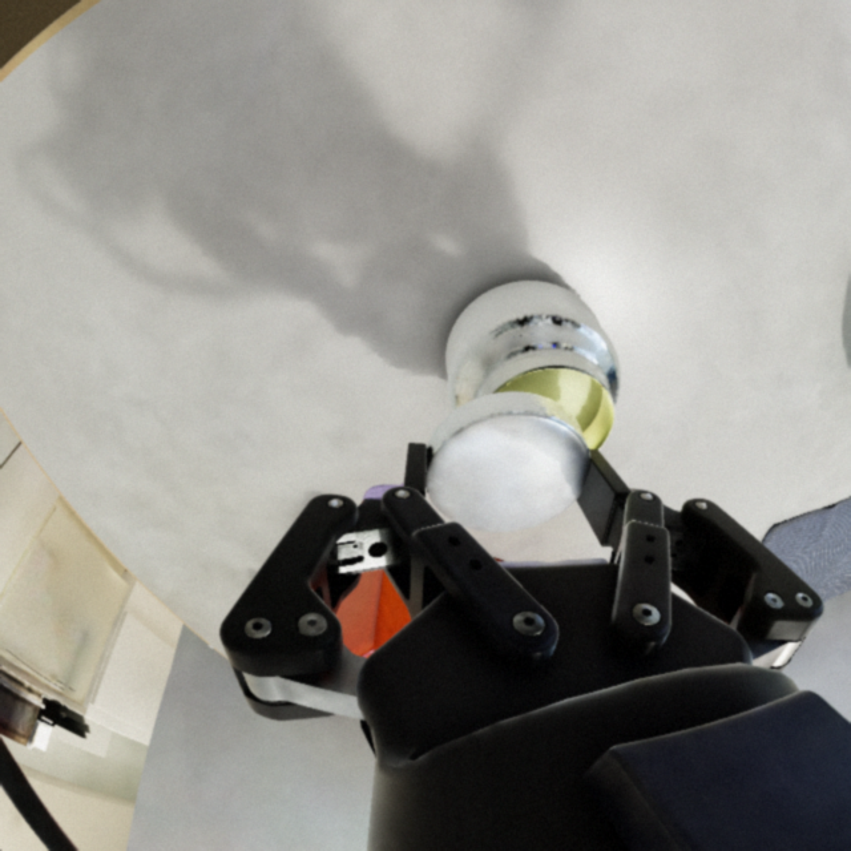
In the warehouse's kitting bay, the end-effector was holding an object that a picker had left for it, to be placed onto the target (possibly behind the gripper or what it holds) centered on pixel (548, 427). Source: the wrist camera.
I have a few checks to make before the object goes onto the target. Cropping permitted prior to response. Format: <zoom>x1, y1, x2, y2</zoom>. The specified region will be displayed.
<zoom>280, 170, 690, 580</zoom>
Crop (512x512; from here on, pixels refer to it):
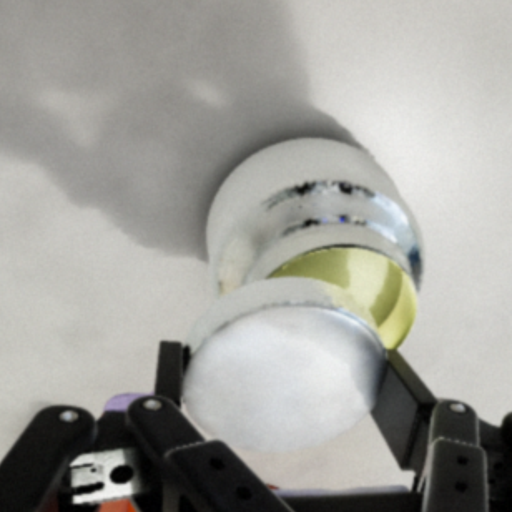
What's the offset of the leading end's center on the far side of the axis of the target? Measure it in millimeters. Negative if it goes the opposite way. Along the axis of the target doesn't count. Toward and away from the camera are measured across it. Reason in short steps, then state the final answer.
Leading end at (281, 360), target at (334, 321)
Gap along the axis ≈ 9.3 mm
Pushed straight on, it lands at (278, 341)
Its miss has a component of 6.8 px away from the camera
Scale that way ≈ 2.29 px/mm
Offset = 6.8 / 2.29 = 3.0 mm
Answer: 3.0
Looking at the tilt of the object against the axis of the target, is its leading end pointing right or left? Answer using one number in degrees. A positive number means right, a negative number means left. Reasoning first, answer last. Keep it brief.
Leading end at (281, 360)
10 mm back along its center line: (285, 382)
If it were straight, that would be at (285, 383)
The difference has a component of 0.7 px right
At about 3.28 px/mm, that's 0.7 / 3.28 = 0.2 mm
Its rear end leans asin(0.2 / 10) = 1° that way, so its leading end points left
Answer: -1
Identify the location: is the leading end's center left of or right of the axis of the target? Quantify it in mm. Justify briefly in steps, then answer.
Leading end at (281, 360), target at (334, 321)
Gap along the axis ≈ 9.3 mm
Pushed straight on, it lands at (278, 341)
Its miss has a component of 58.7 px left
Scale that way ≈ 3.04 px/mm
Offset = 58.7 / 3.04 = 19.3 mm
Answer: Left, 19.3 mm
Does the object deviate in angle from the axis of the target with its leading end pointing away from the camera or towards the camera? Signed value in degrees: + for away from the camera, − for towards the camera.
1
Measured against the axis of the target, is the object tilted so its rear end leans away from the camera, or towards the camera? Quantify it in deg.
Towards, 1 degree
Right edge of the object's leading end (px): (378, 337)
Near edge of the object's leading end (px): (259, 279)
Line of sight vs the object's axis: 43 degrees
